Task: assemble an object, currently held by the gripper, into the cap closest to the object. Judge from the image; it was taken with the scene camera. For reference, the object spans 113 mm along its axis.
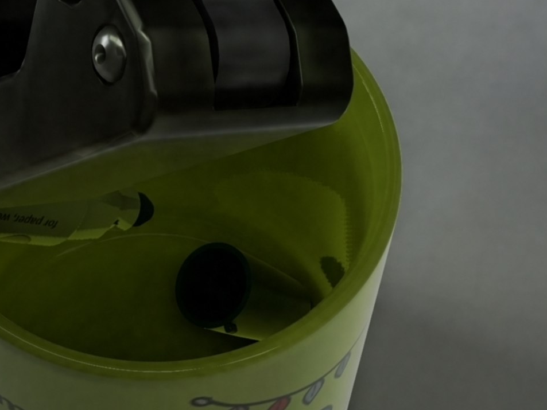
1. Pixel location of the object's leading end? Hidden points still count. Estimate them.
(148, 211)
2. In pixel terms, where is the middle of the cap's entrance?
(213, 285)
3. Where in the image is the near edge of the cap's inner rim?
(243, 297)
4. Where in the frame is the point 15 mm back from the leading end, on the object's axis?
(92, 202)
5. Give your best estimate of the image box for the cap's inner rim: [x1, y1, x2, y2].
[180, 248, 246, 322]
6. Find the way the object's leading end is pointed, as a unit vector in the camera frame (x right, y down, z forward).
[0.56, 0.13, 0.82]
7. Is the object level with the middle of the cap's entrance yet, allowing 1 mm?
no
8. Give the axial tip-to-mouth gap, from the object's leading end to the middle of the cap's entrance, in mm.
36 mm
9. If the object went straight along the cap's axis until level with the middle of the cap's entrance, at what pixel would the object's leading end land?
(240, 249)
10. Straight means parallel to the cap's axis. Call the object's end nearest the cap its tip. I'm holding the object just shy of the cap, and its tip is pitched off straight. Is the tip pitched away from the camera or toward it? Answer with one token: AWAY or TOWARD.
TOWARD
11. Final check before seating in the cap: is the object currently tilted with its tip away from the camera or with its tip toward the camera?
It is tilted with its tip 7° toward the camera.
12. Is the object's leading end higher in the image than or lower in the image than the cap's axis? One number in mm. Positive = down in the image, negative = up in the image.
-9
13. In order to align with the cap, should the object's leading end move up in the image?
no
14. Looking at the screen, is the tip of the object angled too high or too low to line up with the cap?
Too high
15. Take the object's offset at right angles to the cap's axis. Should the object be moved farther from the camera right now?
Yes
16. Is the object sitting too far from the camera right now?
No
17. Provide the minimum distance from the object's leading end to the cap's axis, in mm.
9 mm
